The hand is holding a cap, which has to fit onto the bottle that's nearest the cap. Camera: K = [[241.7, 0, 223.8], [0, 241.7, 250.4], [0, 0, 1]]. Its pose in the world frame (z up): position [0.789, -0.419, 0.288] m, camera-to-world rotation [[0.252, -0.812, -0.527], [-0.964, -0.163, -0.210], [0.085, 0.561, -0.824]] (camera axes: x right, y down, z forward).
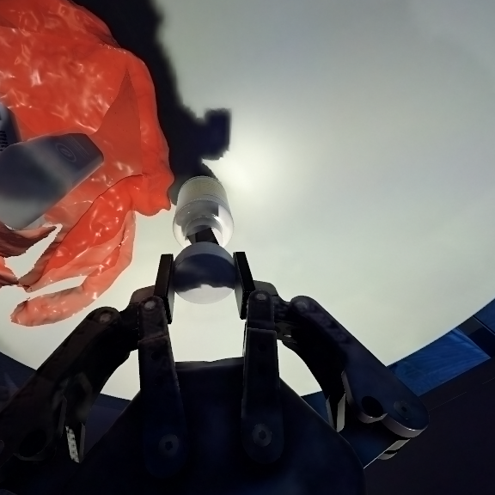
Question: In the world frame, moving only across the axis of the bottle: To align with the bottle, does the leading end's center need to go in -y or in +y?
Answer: -y

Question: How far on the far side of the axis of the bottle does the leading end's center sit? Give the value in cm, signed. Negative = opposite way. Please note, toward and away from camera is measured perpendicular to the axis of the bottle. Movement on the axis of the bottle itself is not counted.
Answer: -1.0

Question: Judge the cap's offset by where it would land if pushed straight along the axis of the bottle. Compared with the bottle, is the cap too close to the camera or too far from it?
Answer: Too close

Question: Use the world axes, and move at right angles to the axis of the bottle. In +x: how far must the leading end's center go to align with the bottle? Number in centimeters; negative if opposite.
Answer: -1.0

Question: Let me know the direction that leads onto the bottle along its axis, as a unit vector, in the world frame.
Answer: [0.00, 0.00, -1.00]

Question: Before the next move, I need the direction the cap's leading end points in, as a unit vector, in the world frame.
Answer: [-0.02, 0.00, -1.00]

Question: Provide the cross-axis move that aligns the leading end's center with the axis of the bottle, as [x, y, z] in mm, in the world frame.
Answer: [-9.6, -2.7, 0.0]
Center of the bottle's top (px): (204, 241)
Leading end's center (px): (204, 265)
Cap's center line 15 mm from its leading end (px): (204, 280)
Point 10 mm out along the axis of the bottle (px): (204, 248)
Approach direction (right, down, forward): [-0.08, -0.56, 0.82]
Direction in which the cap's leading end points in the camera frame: [-0.09, -0.55, 0.83]
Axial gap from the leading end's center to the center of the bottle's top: 4.5 cm
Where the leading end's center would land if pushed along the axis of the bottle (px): (203, 231)
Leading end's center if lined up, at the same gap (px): (205, 277)
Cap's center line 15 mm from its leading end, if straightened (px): (204, 280)
